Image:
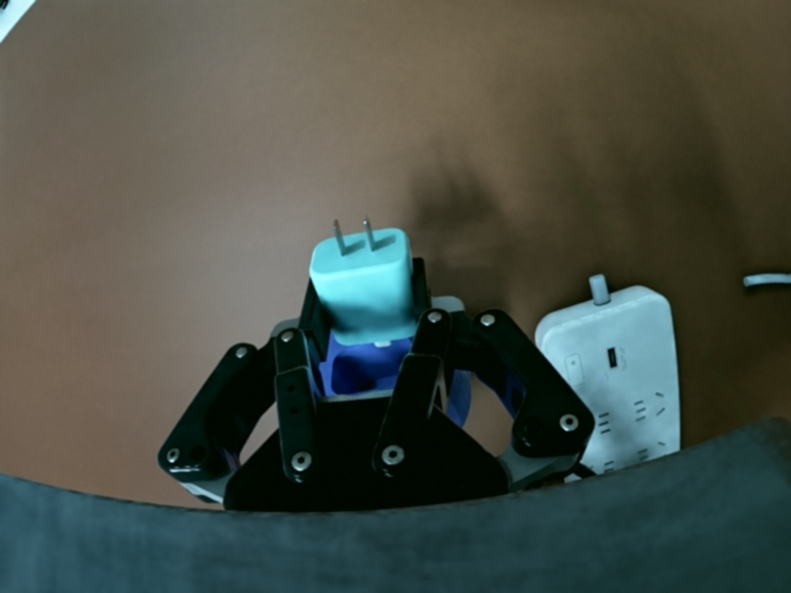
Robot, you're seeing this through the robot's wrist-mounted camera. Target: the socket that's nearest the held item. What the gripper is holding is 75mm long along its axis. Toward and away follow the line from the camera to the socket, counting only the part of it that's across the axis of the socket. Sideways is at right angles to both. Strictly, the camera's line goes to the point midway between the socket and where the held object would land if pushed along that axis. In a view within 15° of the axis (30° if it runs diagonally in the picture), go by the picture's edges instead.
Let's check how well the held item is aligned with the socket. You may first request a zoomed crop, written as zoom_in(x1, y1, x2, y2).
zoom_in(260, 190, 540, 470)
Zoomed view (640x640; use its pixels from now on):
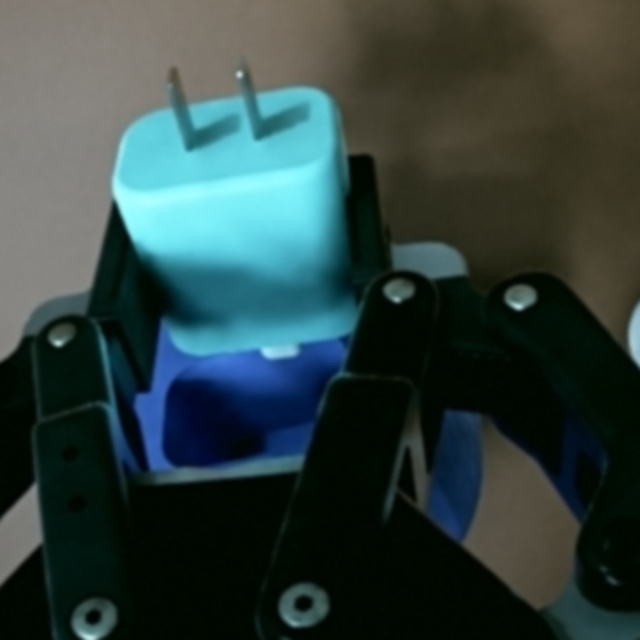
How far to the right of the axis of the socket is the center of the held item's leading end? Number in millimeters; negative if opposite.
11.8
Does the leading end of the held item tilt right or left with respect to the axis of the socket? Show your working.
Leading end at (283,351)
50 mm back along its center line: (235,177)
If it were straight, that would be at (188,193)
The difference has a component of 47.4 px right
At about 5.25 px/mm, that's 47.4 / 5.25 = 9.0 mm
Its tail end leans asin(9.0 / 50) = 10° that way, so its leading end points left
Answer: Left
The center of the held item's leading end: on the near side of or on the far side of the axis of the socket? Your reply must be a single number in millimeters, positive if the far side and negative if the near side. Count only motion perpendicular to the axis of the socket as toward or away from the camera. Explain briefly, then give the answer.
Leading end at (283,351), socket at (252,399)
Gap along the axis ≈ 1.4 mm
Pushed straight in, it lands at (286,354)
Its miss has a component of 19.1 px to the far side
Scale that way ≈ 3.22 px/mm
Offset = 19.1 / 3.22 = 5.9 mm
Answer: 5.9
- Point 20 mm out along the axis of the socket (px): (214,344)
